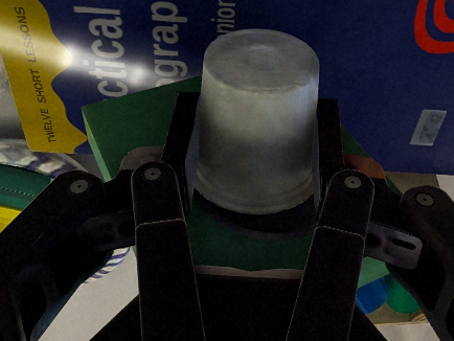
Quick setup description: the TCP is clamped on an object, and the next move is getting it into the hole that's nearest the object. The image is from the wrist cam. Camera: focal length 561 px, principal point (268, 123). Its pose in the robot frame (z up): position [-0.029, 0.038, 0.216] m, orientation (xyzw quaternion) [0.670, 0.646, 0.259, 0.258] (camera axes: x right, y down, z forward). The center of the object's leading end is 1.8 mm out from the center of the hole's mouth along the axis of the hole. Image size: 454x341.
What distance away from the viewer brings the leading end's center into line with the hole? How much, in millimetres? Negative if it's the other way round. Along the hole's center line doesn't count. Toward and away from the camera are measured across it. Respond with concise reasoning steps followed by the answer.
Leading end at (254, 161), hole at (271, 174)
Gap along the axis ≈ 1.8 mm
Pushed straight in, it lands at (254, 164)
Its miss has a component of 8.0 px away from the viewer
Scale that way ≈ 2.02 px/mm
Offset = 8.0 / 2.02 = 4.0 mm
=> -4.0
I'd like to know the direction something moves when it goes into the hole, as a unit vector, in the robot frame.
[1.00, -0.10, 0.00]
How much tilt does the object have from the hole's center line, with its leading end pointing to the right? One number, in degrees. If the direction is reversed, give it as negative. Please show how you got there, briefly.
Leading end at (254, 161)
30 mm back along its center line: (259, 96)
If it were straight, that would be at (258, 99)
The difference has a component of 0.4 px to the right
At about 3.02 px/mm, that's 0.4 / 3.02 = 0.1 mm
Its rear end leans asin(0.1 / 30) = 0° that way
=> 0
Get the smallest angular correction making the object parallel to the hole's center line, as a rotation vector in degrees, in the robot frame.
[0, 3, 0]
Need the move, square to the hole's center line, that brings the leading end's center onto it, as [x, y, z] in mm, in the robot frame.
[0.6, 6.2, 4.4]
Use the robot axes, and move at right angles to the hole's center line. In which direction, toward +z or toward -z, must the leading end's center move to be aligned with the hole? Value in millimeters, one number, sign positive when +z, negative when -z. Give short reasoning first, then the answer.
Move to the right ≈ 6.5 mm, along [0.10, 0.99, 0.07]
Move away from the viewer ≈ -4.0 mm, along [0.01, 0.07, -1.00]
z: 6.5 × 0.07 + -4.0 × -1.0 = 4.5 mm
=> 4.5
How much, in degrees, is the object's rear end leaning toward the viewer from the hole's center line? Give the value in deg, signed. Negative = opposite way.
-3
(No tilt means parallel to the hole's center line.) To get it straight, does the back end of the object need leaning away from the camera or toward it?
Toward the camera
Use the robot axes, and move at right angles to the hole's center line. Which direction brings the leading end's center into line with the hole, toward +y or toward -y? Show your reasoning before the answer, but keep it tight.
Move to the right ≈ 6.5 mm, along [0.10, 0.99, 0.07]
Move away from the viewer ≈ -4.0 mm, along [0.01, 0.07, -1.00]
y: 6.5 × 0.99 + -4.0 × 0.07 = 6.2 mm
=> +y
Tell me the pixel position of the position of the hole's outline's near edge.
(267, 232)
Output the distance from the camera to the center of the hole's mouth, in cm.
20.5 cm
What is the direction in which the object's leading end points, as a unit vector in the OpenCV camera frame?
[-0.07, 0.76, 0.64]
